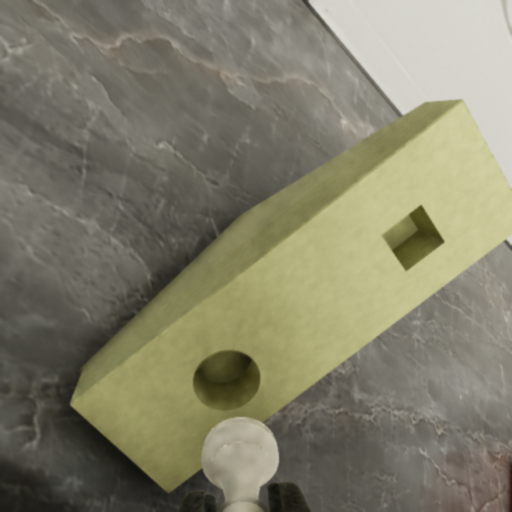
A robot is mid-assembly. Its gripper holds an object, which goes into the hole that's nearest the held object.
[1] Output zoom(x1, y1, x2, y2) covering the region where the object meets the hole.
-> zoom(100, 252, 360, 512)
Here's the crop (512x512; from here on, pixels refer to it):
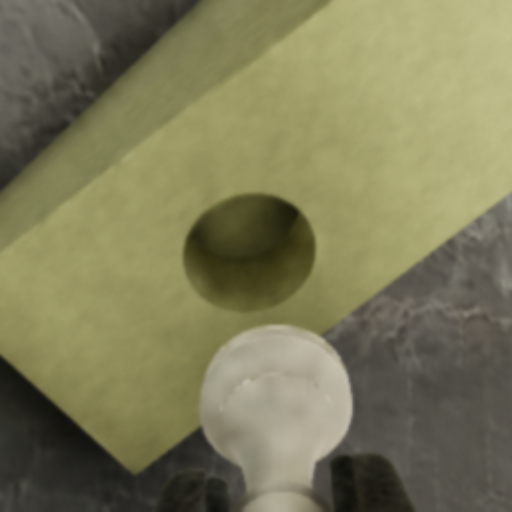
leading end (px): (275, 383)
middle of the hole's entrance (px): (250, 253)
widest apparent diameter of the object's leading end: 145 px
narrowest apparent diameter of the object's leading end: 122 px
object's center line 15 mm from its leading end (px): (278, 476)
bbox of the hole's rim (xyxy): [182, 193, 315, 312]
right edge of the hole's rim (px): (315, 240)
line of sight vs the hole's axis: 31°
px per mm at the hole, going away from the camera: 5.6
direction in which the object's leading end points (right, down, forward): [-0.06, -0.28, 0.96]
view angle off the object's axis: 38°
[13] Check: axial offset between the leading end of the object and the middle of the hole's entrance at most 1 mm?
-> no
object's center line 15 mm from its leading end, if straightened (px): (292, 475)
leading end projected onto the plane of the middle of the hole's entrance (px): (249, 242)
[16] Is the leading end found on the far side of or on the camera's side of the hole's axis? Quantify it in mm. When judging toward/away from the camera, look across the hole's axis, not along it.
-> camera's side, 2.0 mm
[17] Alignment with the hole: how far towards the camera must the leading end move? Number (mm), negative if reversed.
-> -2.0
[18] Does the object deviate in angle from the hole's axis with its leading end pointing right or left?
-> right
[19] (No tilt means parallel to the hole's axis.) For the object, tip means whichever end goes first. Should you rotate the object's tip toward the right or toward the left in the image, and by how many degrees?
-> Toward the left, 5°
